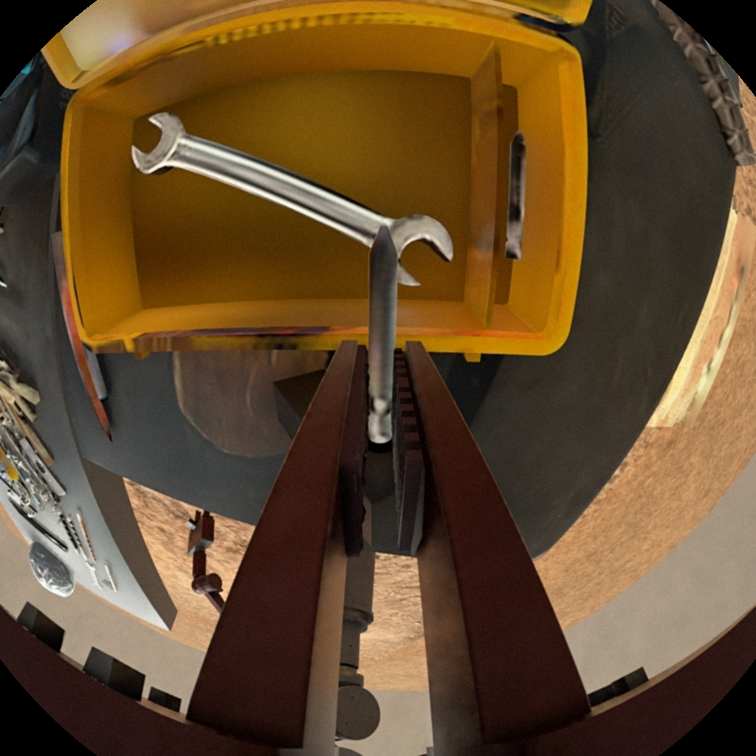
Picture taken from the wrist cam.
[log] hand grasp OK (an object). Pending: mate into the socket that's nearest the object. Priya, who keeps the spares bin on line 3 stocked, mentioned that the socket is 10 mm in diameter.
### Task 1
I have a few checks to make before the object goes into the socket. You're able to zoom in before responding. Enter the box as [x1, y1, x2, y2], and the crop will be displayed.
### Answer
[270, 290, 480, 500]
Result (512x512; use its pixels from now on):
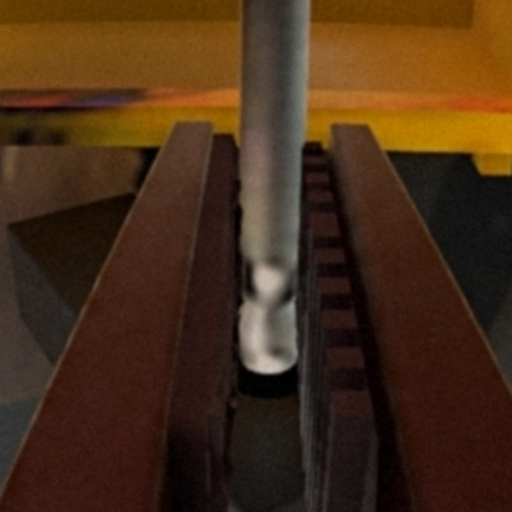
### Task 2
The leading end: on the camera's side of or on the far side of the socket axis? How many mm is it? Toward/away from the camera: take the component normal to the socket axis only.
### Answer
Camera's side, 4.2 mm
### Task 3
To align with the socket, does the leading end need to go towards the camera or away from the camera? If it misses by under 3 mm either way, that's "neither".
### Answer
Away
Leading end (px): (268, 358)
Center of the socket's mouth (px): (268, 372)
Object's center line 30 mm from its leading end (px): (273, 94)
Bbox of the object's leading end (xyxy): [239, 341, 296, 375]
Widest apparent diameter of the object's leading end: 57 px
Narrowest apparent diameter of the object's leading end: 33 px
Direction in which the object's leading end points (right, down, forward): [-0.01, 0.90, 0.43]
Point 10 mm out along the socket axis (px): (269, 301)
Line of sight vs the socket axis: 52.6°
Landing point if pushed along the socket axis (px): (267, 394)
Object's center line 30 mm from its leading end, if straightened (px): (271, 94)
